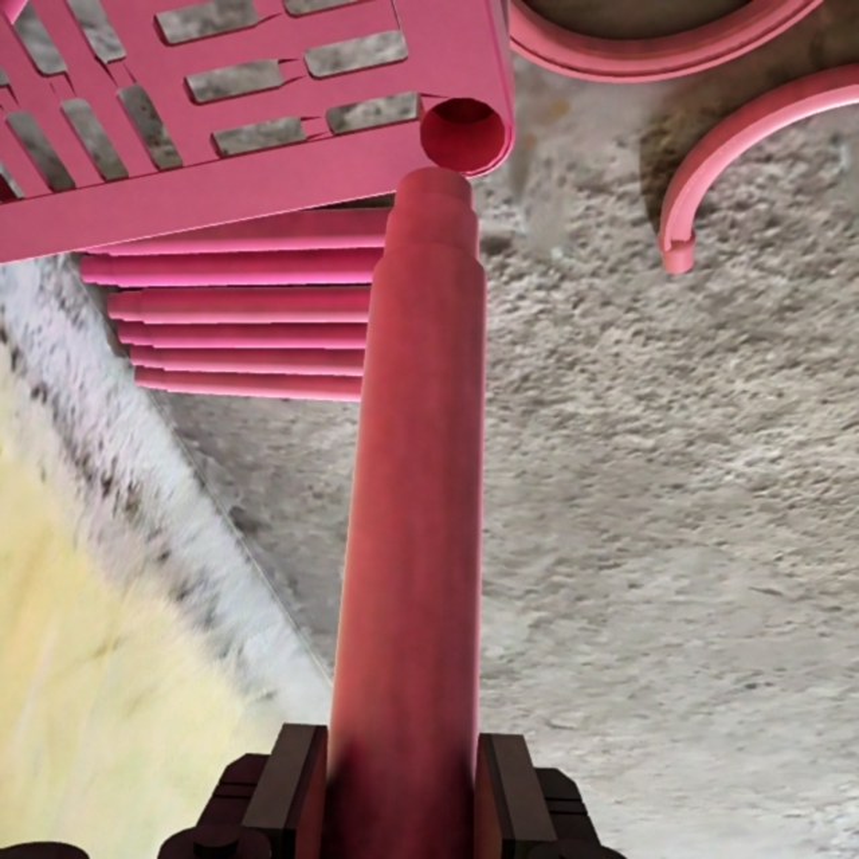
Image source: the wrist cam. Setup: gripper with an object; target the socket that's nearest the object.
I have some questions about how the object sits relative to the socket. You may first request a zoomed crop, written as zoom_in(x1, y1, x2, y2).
zoom_in(130, 30, 590, 490)
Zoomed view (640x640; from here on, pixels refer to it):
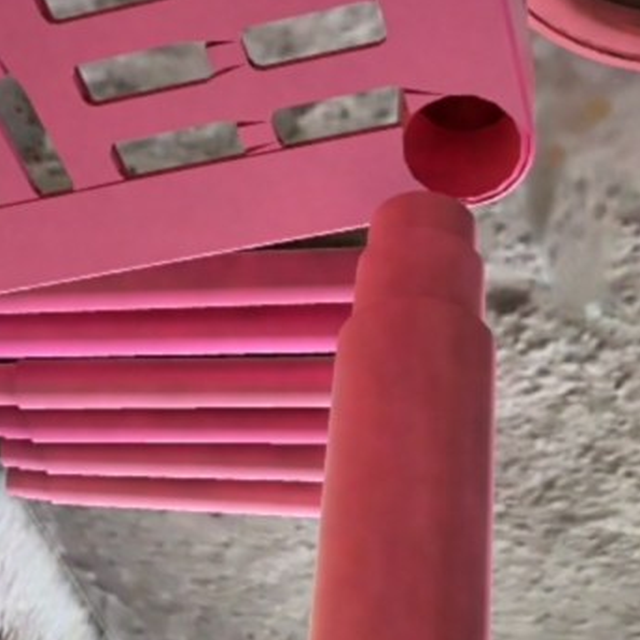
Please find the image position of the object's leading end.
(423, 230)
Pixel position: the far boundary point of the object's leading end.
(422, 268)
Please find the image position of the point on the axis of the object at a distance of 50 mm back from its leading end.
(408, 487)
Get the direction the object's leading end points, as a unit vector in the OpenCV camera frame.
[0.05, -0.87, 0.49]
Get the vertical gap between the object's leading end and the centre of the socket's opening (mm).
28.5 mm
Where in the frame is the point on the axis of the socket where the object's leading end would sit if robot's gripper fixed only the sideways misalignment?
(458, 246)
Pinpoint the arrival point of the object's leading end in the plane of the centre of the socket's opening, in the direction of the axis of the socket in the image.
(430, 132)
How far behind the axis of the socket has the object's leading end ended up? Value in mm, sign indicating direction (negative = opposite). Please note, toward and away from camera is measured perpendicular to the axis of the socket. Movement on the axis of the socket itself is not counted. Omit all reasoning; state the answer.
-2.8
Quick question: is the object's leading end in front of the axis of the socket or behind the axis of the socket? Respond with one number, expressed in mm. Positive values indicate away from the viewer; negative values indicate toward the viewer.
-2.8
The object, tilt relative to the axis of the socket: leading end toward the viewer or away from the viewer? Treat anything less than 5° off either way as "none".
toward
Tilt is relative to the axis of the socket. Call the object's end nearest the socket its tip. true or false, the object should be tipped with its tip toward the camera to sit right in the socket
false
